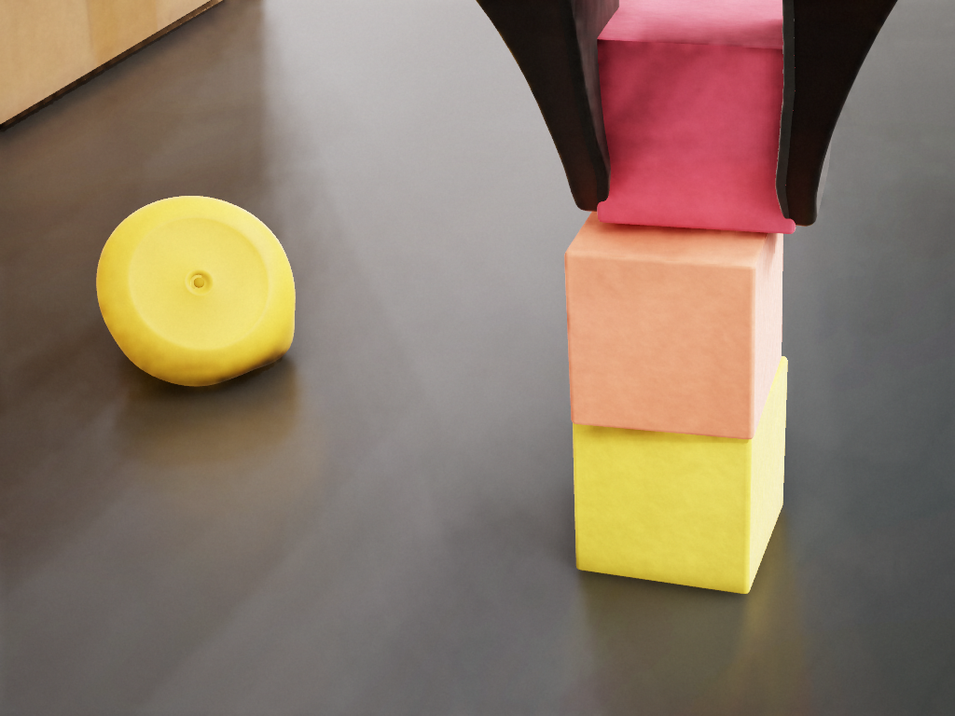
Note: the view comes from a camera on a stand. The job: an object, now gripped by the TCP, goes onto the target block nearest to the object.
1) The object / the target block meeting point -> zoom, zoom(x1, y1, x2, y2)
zoom(450, 10, 880, 440)
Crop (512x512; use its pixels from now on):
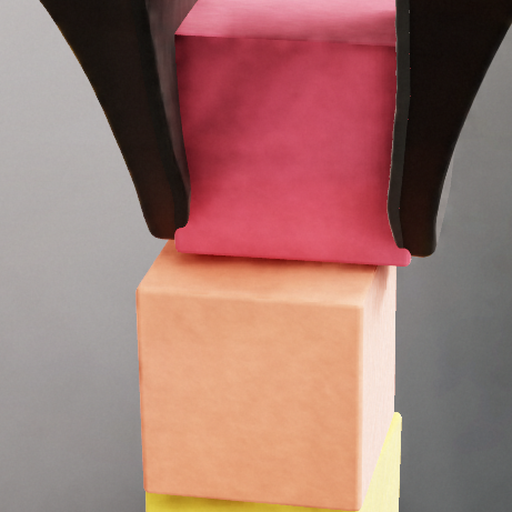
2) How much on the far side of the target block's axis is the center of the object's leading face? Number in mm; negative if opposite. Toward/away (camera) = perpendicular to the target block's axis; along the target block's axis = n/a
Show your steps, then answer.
Leading end at (304, 218), target block at (269, 252)
Gap along the axis ≈ 1.4 mm
Pushed straight on, it lands at (304, 226)
Its miss has a component of 26.0 px away from the camera
Scale that way ≈ 2.36 px/mm
Offset = 26.0 / 2.36 = 11.0 mm
So: 11.0
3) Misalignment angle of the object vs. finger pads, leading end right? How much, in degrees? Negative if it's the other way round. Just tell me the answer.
0
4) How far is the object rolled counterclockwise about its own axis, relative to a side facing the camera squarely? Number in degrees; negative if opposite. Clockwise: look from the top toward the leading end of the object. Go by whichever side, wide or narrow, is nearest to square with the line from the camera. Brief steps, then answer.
Across its leading end, its midline runs from (191, 212) to (419, 224)
Square to the camera, that would run from (190, 217) to (419, 219)
So it's rolled about 7° clockwise
So: -7
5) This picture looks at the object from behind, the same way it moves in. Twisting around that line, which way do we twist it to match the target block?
Clockwise.
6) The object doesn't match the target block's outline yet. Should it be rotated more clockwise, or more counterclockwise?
It should be rotated more clockwise.
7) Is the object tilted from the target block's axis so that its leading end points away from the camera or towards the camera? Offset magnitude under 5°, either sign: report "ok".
ok
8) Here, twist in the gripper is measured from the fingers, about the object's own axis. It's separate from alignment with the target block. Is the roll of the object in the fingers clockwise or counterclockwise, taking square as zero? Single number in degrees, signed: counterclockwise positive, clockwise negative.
2
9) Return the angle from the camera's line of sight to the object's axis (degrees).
67°
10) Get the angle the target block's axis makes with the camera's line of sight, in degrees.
68°
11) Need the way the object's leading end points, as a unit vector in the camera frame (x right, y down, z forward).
[0.04, 0.88, 0.46]
